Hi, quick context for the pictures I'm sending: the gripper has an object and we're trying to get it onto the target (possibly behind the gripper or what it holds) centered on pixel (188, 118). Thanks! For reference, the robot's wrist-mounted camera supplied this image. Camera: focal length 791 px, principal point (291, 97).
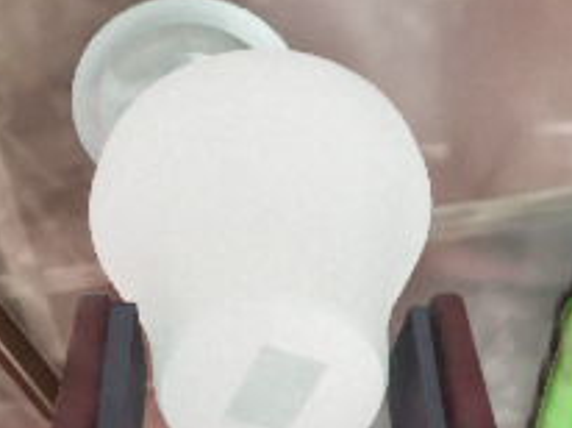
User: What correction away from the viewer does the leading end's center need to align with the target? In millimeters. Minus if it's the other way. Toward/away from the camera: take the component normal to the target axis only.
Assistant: -0.6
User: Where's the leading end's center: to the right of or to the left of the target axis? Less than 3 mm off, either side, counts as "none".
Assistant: Right
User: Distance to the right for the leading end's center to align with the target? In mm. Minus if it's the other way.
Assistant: -14.8
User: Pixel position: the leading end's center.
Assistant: (261, 195)
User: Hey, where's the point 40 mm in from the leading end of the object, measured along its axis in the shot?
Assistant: (270, 354)
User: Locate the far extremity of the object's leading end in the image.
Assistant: (252, 322)
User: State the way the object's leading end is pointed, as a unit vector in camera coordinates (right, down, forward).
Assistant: [-0.07, -0.42, 0.91]
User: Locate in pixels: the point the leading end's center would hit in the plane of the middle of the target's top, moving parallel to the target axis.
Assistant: (257, 124)
